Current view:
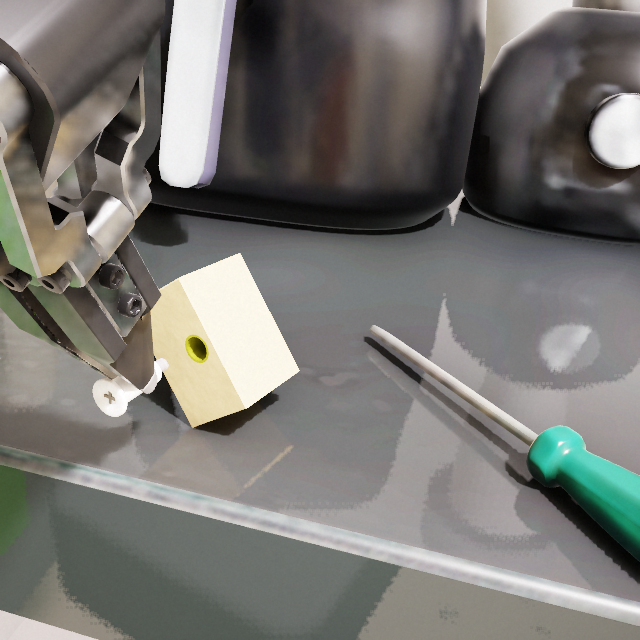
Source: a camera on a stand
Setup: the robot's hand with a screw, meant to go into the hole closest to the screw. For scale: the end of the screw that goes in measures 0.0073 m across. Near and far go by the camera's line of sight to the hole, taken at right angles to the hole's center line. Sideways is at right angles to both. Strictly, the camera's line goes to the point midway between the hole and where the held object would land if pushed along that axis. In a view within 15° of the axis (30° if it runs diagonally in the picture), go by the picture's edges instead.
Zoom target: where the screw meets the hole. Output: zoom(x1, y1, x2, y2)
zoom(20, 240, 240, 460)
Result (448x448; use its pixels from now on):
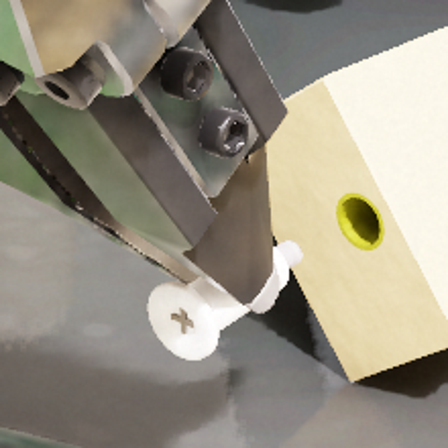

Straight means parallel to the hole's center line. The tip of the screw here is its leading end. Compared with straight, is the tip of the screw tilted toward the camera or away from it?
The tip is tilted 4° away from the camera.

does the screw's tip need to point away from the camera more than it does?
no

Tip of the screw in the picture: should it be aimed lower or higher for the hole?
lower

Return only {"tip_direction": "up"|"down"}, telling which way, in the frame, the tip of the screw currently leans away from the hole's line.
{"tip_direction": "up"}

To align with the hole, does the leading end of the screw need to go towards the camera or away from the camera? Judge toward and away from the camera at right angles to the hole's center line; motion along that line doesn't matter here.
away

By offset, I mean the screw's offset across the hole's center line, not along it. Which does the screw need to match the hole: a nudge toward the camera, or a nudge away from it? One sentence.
It needs a nudge away from the camera.

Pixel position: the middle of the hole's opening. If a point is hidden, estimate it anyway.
[360, 221]

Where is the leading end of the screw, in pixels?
[293, 250]

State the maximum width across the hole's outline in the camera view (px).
52

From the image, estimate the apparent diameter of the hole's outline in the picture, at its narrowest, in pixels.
35

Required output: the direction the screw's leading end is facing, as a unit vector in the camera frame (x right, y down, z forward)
[0.44, -0.35, 0.83]

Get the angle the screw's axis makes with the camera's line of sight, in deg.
47

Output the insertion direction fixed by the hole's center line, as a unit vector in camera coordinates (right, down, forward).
[0.52, -0.33, 0.79]

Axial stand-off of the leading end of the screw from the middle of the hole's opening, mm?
16.3 mm

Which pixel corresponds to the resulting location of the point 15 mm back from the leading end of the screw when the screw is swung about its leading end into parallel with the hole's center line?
[215, 292]

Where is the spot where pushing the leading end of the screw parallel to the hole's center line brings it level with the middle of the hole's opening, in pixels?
[368, 210]
